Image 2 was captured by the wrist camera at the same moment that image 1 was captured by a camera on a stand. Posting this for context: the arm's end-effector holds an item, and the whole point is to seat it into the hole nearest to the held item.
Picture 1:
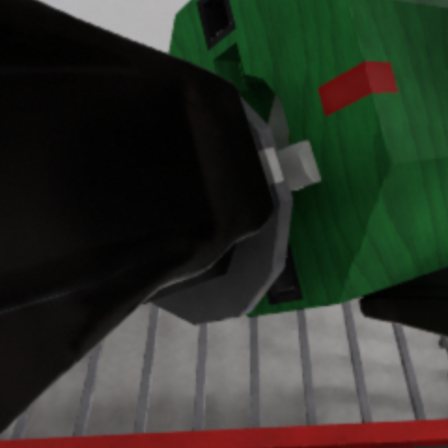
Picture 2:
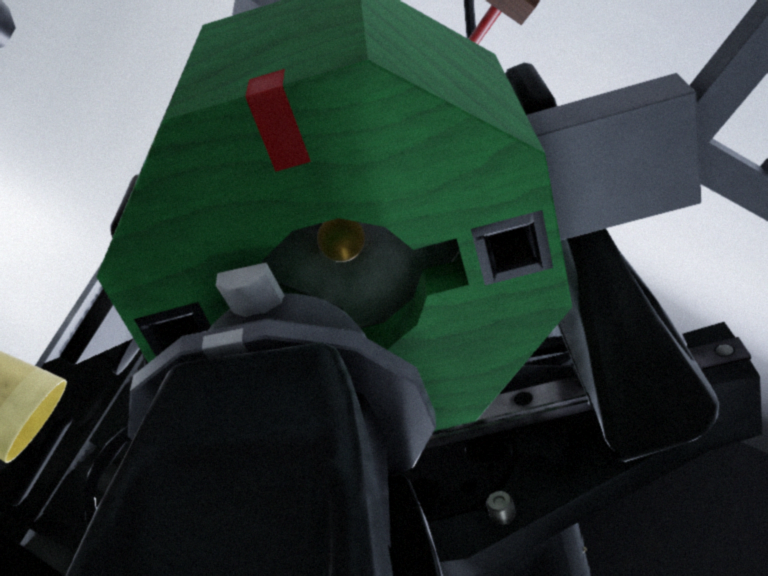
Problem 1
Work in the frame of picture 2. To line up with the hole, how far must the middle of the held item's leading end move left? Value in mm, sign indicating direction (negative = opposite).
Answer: -8.0
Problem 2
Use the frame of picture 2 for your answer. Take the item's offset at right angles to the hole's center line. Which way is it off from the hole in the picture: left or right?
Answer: Left
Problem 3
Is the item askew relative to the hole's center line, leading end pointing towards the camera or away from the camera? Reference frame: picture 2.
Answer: towards
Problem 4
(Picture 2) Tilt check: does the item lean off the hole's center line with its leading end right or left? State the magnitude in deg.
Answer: 0 deg
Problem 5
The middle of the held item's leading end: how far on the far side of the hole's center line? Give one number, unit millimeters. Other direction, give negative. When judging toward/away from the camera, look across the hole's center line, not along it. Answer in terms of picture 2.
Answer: 5.2
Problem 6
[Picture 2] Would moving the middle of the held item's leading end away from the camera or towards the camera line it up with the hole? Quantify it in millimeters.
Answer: towards, 5.2 mm
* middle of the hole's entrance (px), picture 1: [247, 141]
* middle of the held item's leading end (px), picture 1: [244, 188]
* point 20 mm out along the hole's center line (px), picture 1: [152, 148]
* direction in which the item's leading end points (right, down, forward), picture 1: [0.57, -0.15, 0.81]
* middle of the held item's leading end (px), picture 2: [288, 339]
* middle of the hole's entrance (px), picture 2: [343, 293]
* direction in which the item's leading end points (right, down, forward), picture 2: [-0.03, -0.74, 0.67]
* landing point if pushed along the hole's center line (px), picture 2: [289, 319]
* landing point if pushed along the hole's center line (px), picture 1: [265, 185]
